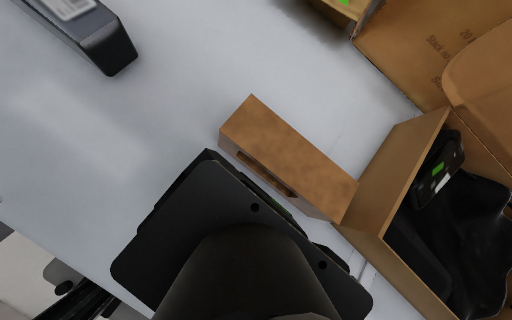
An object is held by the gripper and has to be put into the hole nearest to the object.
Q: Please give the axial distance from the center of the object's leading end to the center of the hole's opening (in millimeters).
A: 15.4 mm
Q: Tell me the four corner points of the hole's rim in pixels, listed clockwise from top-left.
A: (239, 149), (300, 197), (288, 197), (235, 155)
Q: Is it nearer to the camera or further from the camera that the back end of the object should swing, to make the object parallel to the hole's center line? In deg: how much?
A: 0°
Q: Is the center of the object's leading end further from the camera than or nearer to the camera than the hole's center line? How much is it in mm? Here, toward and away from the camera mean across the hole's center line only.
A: Unclear from this view: somewhere between 8.0 mm nearer and 10.0 mm further. A closer look or another angle would help.
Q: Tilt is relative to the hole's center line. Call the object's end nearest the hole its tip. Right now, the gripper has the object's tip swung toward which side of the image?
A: Right
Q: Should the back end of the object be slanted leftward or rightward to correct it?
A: It should be slanted rightward.
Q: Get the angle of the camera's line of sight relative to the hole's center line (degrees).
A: 75°
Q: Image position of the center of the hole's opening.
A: (265, 175)
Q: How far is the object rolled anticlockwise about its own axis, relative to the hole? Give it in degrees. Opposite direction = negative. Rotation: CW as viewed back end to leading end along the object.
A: 2
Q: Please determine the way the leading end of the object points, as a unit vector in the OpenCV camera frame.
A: [0.62, -0.73, 0.29]
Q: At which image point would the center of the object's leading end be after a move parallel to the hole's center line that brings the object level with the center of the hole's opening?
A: (272, 181)
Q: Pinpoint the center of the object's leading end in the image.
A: (264, 193)
